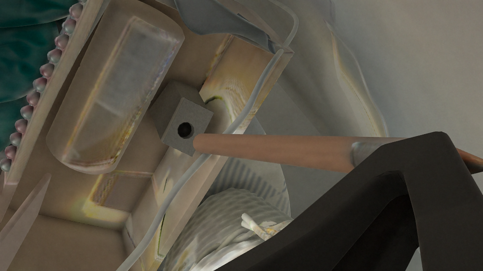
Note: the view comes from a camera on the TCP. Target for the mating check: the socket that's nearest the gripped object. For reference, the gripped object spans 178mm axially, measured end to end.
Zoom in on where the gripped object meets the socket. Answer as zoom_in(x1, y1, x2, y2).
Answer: zoom_in(140, 90, 240, 190)
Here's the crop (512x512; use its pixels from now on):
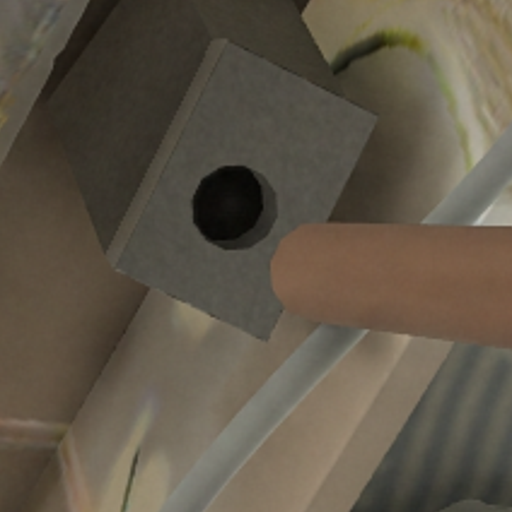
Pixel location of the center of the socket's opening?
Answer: (234, 207)
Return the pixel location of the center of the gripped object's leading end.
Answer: (318, 271)
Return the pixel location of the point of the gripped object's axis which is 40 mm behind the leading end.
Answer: (461, 283)
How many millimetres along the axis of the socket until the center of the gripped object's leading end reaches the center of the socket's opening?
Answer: Unclear from nearly end-on: probably 50 to 85 mm. A look from the side would settle it.
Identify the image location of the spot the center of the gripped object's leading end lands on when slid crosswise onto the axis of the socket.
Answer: (312, 254)
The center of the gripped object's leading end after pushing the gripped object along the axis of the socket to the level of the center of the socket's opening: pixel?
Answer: (238, 221)
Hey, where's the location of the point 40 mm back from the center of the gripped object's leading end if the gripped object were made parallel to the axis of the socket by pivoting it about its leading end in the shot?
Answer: (378, 310)
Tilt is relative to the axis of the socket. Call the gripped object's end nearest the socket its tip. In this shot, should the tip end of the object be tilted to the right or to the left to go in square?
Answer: It should be tilted to the right.
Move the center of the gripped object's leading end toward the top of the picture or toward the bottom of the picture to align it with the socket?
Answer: up
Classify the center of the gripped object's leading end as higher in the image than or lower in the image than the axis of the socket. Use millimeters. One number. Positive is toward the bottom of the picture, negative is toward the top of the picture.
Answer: +1.7
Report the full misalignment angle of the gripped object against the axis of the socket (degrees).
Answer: 10.3°
